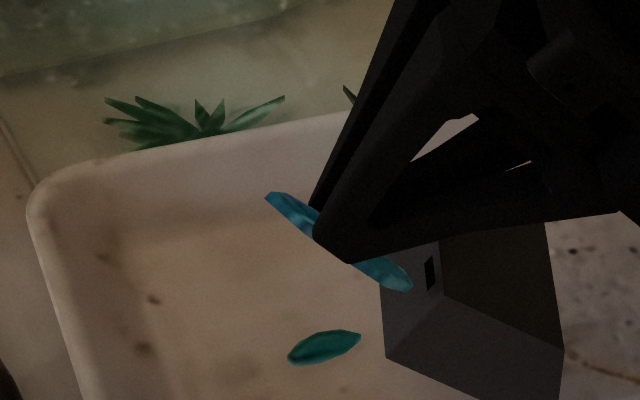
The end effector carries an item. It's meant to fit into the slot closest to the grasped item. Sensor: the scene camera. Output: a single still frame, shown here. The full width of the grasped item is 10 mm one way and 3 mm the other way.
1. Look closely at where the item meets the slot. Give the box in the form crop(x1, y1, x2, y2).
crop(330, 210, 490, 370)
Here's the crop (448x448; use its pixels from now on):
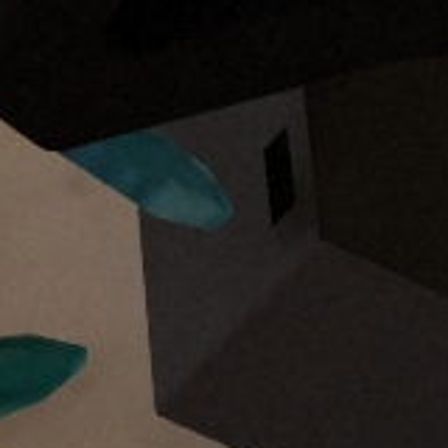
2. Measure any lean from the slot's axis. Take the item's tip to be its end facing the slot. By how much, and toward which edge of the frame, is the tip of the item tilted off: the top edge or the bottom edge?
7° toward the bottom edge
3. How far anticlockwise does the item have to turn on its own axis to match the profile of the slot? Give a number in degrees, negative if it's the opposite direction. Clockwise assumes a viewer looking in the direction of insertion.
-5
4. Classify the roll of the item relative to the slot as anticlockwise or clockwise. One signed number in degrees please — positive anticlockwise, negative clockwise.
+5
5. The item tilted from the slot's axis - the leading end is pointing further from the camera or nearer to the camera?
Further
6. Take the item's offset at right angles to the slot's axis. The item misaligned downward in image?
Yes
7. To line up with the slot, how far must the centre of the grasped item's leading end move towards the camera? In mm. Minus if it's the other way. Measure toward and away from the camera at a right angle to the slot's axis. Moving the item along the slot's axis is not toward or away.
-5.3
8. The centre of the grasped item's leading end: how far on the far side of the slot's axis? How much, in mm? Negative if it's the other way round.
-5.3
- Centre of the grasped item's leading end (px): x=223, y=216
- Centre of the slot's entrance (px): x=279, y=176
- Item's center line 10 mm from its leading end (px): x=147, y=166
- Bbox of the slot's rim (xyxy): [263, 124, 295, 228]
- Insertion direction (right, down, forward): [0.83, 0.39, 0.40]
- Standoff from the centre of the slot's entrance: 6.3 mm
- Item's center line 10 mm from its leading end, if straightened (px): x=137, y=176
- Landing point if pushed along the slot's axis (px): x=277, y=240
